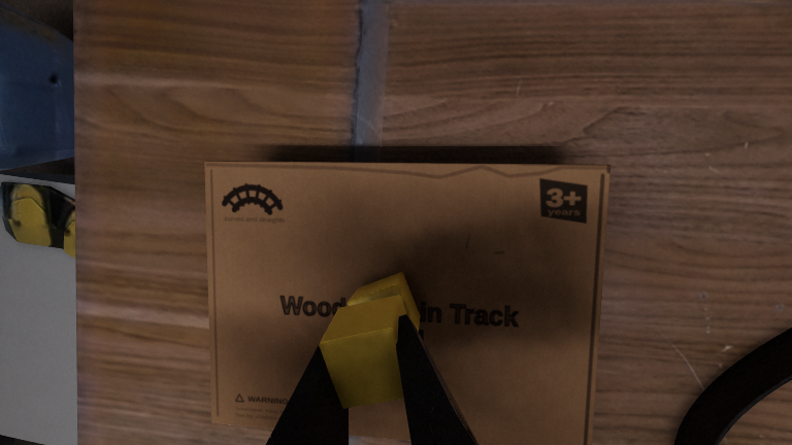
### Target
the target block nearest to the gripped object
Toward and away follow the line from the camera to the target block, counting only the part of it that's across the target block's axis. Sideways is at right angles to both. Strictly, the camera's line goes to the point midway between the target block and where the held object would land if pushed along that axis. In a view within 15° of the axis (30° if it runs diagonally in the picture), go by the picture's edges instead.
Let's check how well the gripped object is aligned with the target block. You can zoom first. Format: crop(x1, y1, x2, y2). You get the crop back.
crop(280, 230, 470, 420)
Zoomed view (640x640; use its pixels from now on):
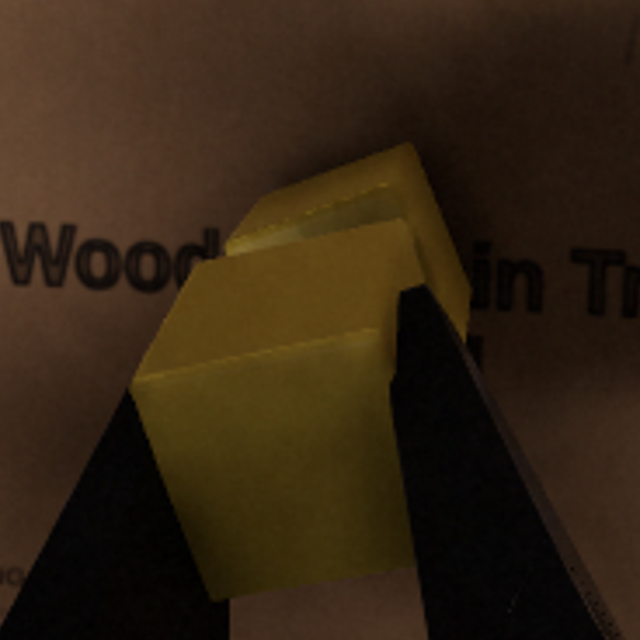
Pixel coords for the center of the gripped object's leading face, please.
(330, 336)
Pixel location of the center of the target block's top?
(342, 300)
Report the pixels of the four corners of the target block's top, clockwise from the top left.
(219, 244), (396, 179), (467, 357), (290, 418)
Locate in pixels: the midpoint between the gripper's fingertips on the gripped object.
(284, 360)
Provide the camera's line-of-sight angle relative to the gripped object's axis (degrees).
31
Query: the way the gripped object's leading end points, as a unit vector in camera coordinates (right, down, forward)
[0.11, -0.24, 0.96]
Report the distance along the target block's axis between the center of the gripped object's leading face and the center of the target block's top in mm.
23 mm
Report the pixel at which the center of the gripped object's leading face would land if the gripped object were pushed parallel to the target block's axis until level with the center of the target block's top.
(355, 272)
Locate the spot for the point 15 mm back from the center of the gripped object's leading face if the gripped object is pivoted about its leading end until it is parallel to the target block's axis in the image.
(307, 390)
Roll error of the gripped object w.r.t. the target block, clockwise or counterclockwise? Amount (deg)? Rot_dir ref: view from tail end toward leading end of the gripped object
7° clockwise
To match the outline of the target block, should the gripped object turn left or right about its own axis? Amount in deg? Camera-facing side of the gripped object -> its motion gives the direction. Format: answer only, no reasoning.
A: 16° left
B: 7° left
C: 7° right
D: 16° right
B
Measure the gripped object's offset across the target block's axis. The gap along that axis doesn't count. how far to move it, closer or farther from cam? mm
farther, 4 mm
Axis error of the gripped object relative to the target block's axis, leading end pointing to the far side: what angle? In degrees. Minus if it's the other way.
-9
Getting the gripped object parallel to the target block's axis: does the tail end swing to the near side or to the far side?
Near side
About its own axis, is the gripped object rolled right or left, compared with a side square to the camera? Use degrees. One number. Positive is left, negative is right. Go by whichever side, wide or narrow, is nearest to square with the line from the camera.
+31
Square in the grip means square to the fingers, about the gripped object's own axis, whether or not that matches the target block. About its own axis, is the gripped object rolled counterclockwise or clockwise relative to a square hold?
Clockwise
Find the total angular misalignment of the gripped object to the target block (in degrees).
9
